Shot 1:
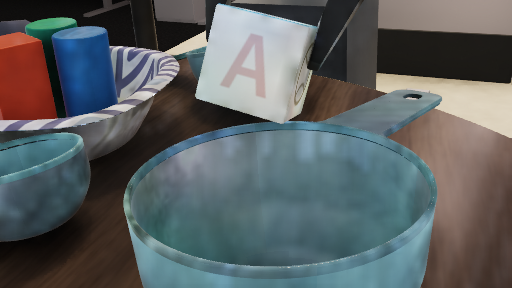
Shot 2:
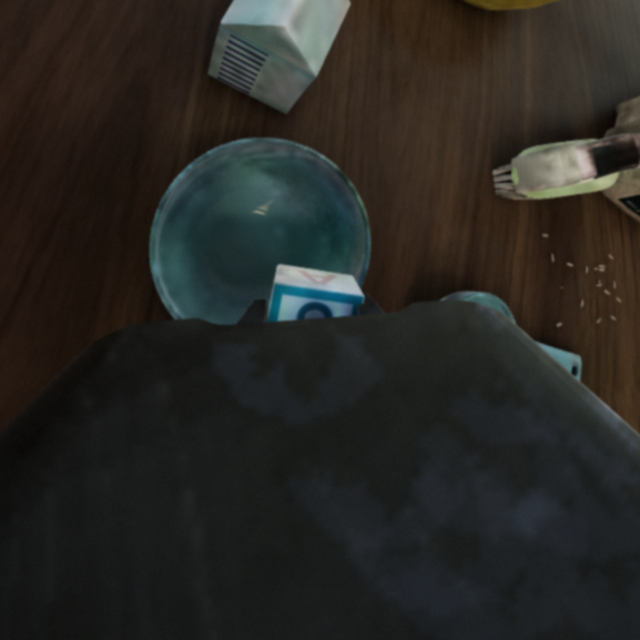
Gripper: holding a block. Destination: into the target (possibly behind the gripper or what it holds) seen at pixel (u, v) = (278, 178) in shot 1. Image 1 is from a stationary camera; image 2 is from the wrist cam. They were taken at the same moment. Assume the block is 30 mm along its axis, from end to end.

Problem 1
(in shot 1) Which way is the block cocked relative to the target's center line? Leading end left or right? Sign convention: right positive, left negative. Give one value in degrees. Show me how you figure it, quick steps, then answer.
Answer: Leading end at (250, 106)
30 mm back along its center line: (273, 16)
If it were straight, that would be at (244, 16)
The difference has a component of 28.4 px right
At about 3.18 px/mm, that's 28.4 / 3.18 = 8.9 mm
Its back end leans asin(8.9 / 30) = 17° that way, so its leading end points left
Final answer: -17
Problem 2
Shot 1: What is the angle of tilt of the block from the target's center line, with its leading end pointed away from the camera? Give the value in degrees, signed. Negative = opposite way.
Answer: -12
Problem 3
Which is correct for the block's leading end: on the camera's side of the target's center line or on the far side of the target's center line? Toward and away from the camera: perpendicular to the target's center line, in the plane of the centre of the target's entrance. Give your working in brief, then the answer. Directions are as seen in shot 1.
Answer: Shot 1: leading end at (250, 106), target at (278, 178)
Shot 2: leading end at (309, 307), target at (272, 240)
Let g be the gap along the axis, d the offset away from shot 1's camera, and s the offset to the right in shot 1
s ≈ -7.6 mm
In shot 1 it looks 24.0 mm out along the axis: 0.88 g + 0.47 d + 0.01 s = 24.0
In shot 2 it looks 29.3 mm across the axis (down is positive): 0.97 d - 0.26 s = 29.3
Solving: g = 12.3 mm, d = 28.2 mm
Final answer: far side
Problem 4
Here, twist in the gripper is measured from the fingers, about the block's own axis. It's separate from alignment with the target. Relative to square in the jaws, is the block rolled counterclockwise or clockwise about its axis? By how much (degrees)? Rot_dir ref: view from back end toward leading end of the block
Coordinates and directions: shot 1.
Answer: clockwise, 12°
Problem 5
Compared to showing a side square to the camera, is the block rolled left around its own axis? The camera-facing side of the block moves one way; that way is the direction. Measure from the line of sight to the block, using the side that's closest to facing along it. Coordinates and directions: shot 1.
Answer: yes
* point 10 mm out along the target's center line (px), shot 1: (277, 147)
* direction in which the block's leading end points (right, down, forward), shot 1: [-0.24, 0.94, 0.22]
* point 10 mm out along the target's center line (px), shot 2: (278, 237)
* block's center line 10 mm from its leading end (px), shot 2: (309, 315)
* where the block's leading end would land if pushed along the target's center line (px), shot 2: (299, 306)
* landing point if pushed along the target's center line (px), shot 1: (252, 140)
